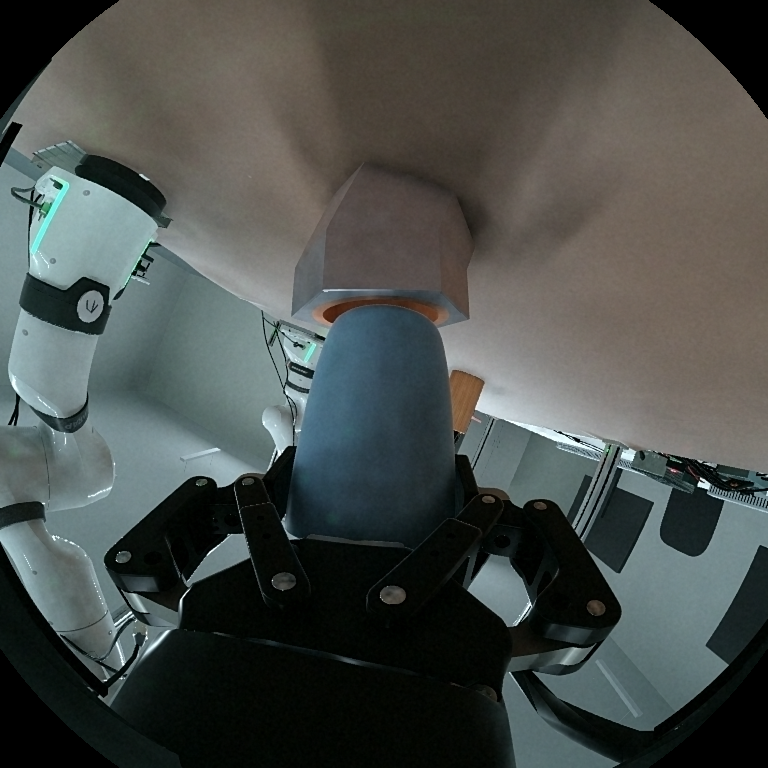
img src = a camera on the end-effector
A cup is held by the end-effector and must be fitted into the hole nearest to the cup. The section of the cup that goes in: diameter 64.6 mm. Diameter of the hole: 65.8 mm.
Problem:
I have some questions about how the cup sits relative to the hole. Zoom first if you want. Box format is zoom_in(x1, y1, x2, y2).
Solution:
zoom_in(130, 210, 500, 580)
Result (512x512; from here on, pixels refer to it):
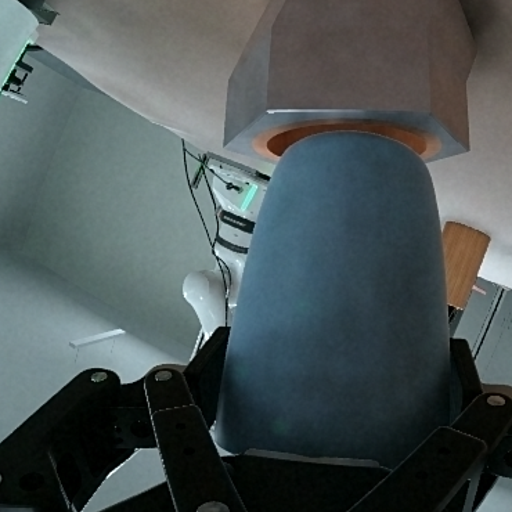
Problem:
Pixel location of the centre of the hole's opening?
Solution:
[346, 148]
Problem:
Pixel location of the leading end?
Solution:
[354, 159]
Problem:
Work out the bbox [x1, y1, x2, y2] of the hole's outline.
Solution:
[267, 123, 427, 166]
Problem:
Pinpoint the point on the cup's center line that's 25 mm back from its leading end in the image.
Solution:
[349, 220]
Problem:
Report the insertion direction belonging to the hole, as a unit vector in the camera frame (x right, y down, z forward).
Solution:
[0.01, -1.00, 0.06]
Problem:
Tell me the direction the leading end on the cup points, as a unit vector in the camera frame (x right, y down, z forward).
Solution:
[0.08, -0.96, 0.27]
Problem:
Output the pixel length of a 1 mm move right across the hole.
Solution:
2.4
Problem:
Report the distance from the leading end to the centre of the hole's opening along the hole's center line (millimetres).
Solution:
7.4
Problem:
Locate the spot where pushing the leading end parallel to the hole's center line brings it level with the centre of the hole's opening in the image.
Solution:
[355, 140]
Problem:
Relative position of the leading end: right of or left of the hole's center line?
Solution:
right
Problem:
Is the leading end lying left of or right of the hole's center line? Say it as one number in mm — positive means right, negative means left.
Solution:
3.2
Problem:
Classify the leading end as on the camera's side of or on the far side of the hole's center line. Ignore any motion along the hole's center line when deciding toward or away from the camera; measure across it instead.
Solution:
camera's side
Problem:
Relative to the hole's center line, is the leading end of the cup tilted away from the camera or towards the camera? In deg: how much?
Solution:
13° away
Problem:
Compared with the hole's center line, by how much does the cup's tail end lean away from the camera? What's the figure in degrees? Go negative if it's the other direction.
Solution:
-13
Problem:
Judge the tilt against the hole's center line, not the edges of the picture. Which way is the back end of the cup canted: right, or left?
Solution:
It's canted left.
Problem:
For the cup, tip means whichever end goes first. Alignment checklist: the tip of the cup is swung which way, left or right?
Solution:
right
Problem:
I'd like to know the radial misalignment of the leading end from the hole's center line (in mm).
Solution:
12.6
